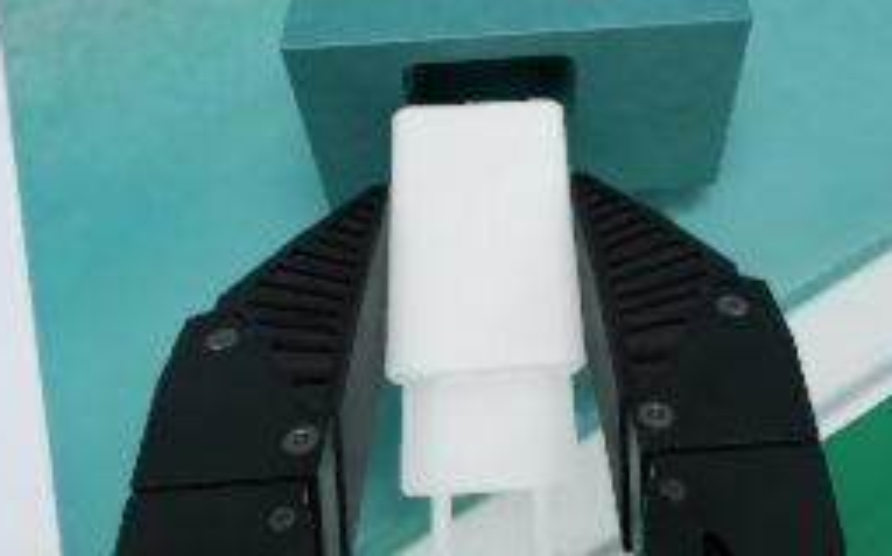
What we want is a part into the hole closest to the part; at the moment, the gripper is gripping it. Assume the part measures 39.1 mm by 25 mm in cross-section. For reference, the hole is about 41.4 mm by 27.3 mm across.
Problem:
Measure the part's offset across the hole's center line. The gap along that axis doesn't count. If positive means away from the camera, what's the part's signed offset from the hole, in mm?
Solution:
+2.9 mm
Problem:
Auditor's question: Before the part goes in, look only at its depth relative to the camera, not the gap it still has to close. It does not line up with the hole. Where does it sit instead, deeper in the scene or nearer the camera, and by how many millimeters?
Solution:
Deeper in the scene, 2.9 mm
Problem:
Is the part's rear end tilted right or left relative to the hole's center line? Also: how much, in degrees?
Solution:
0°
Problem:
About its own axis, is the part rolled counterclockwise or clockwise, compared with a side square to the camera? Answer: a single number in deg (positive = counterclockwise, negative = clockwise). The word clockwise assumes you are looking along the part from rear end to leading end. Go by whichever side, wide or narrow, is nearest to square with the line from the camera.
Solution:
1
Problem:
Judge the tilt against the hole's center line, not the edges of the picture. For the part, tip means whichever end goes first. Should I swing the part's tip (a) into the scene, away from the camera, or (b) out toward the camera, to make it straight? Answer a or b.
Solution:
a
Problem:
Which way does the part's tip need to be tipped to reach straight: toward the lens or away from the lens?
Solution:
Away from the lens, by 18°.
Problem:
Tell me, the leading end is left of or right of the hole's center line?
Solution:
Left
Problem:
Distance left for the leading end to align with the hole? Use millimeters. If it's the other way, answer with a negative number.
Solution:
-3.2
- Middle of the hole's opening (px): (491, 95)
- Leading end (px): (478, 118)
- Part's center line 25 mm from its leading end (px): (482, 231)
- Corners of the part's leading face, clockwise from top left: (391, 106), (562, 96), (556, 129), (402, 138)
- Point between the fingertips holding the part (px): (482, 235)
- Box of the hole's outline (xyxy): [399, 53, 576, 134]
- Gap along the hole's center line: 4.3 mm
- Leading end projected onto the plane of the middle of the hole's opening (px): (478, 103)
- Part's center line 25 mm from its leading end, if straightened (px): (481, 218)
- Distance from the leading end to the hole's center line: 4.3 mm
